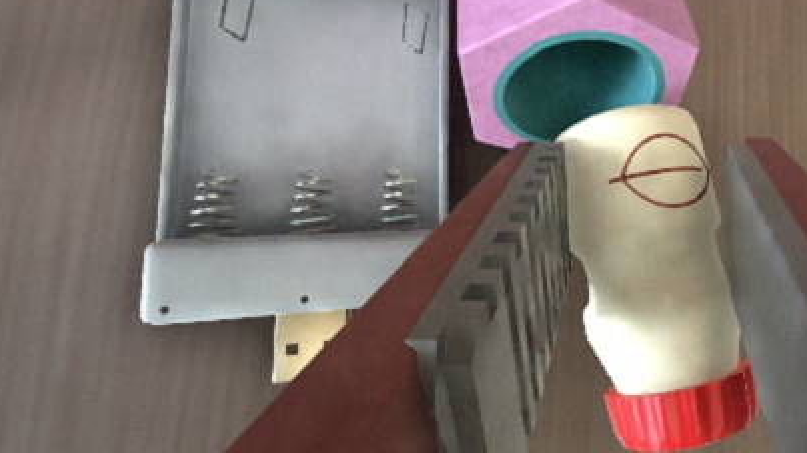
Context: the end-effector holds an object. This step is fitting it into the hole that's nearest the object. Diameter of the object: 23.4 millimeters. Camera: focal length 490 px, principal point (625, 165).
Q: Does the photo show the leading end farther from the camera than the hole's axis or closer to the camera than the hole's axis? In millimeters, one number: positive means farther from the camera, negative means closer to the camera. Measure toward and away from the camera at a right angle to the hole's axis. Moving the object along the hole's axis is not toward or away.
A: 3.6
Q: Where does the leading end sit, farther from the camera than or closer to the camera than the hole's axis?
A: farther
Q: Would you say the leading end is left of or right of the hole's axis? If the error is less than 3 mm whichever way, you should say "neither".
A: right
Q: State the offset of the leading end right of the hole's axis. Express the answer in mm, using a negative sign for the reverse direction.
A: 5.4
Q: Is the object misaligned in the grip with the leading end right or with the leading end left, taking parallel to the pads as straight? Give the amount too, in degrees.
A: left, 12 degrees
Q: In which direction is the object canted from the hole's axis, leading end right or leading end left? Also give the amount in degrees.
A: left, 1 degree
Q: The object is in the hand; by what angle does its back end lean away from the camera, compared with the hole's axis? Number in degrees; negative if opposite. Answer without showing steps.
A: 17
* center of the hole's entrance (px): (581, 97)
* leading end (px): (622, 128)
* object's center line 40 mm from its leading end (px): (681, 393)
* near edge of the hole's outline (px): (567, 41)
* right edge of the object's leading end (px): (690, 114)
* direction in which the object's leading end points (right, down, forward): [-0.21, -0.95, 0.25]
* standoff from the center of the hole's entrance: 4.9 mm
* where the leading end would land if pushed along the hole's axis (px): (617, 104)
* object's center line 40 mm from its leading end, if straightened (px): (681, 398)
